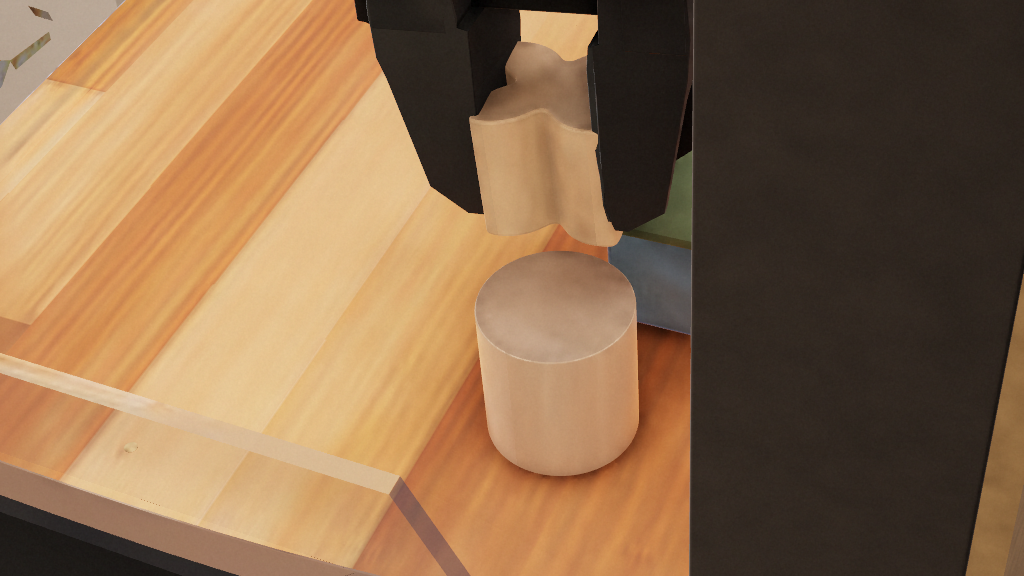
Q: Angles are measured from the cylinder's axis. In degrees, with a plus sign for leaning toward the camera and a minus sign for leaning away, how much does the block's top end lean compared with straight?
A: -3°

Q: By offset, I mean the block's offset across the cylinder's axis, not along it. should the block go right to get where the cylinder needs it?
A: no

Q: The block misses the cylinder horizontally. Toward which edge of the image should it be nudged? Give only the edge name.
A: left

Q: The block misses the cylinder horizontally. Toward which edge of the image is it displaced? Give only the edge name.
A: right

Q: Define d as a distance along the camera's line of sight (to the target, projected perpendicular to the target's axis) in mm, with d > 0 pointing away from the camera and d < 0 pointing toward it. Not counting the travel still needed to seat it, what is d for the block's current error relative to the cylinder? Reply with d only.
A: 16

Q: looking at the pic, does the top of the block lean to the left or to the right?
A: left

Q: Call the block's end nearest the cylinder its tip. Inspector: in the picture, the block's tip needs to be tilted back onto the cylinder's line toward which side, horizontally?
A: Left
